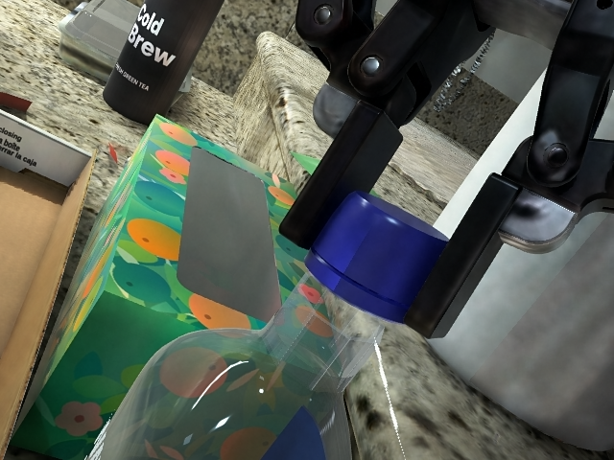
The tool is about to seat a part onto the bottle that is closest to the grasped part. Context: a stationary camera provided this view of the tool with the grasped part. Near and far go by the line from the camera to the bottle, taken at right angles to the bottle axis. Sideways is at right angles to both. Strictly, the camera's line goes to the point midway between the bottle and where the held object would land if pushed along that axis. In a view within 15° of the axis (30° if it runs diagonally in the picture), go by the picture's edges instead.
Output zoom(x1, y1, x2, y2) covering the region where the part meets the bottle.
zoom(240, 150, 480, 390)
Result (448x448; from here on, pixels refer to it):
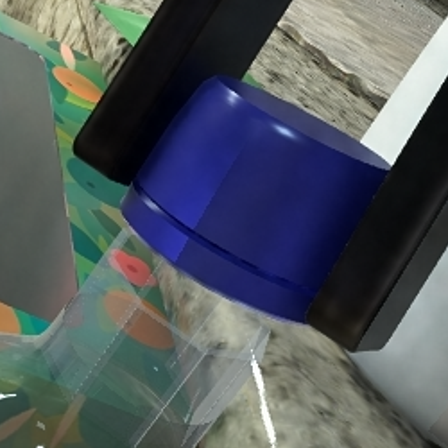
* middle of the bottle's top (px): (190, 292)
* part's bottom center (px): (224, 264)
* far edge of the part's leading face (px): (241, 243)
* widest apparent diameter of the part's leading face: 245 px
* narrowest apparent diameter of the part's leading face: 59 px
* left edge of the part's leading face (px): (119, 205)
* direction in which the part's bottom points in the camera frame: [-0.45, 0.87, 0.20]
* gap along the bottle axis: 5.3 mm
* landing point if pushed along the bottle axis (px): (202, 294)
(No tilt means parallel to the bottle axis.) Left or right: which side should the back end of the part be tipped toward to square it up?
Right
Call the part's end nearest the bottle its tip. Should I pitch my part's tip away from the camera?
Yes.
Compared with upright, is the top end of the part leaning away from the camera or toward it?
away
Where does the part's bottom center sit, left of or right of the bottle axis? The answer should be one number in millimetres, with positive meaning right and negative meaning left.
1.4
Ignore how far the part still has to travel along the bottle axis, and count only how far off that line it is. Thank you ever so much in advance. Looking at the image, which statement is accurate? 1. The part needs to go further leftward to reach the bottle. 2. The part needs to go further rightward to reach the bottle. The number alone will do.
1
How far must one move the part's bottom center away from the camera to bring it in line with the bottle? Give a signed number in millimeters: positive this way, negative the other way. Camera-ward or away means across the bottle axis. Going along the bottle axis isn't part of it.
-1.8
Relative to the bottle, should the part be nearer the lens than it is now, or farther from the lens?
Nearer
